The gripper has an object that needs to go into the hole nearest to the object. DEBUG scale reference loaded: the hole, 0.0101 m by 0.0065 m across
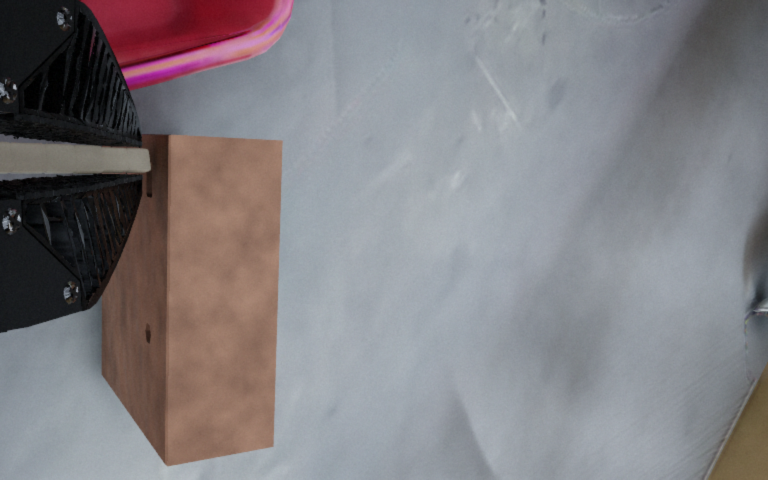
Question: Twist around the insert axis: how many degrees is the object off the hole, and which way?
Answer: 14°, counterclockwise

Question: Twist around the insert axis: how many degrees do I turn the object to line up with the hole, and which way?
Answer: 14°, clockwise

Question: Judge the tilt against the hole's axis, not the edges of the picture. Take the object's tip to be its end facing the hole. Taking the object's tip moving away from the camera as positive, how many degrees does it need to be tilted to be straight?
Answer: -18°

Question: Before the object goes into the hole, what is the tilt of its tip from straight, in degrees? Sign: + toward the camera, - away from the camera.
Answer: -18°

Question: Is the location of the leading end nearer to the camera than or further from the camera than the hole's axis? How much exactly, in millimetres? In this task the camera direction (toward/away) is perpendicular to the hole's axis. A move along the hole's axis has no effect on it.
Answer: 2.8 mm nearer

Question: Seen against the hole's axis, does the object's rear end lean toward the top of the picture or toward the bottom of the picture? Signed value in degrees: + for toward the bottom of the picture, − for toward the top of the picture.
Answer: 1

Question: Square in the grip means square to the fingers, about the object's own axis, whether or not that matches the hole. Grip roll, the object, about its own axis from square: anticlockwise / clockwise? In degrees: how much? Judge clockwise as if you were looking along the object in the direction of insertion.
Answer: 12° anticlockwise

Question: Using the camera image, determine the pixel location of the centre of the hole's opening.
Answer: (149, 179)

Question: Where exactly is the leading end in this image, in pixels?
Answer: (147, 160)

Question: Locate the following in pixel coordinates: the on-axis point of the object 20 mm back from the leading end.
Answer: (78, 159)

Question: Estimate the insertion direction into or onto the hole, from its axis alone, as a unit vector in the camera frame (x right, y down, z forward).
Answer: [0.85, -0.02, 0.53]

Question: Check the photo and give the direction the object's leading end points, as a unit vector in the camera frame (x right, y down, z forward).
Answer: [0.65, -0.06, 0.76]

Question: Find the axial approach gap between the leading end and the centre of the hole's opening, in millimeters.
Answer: 1.3

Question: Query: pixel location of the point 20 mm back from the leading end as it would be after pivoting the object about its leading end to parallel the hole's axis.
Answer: (70, 158)

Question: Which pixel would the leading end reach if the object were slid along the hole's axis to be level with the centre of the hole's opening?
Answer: (151, 161)
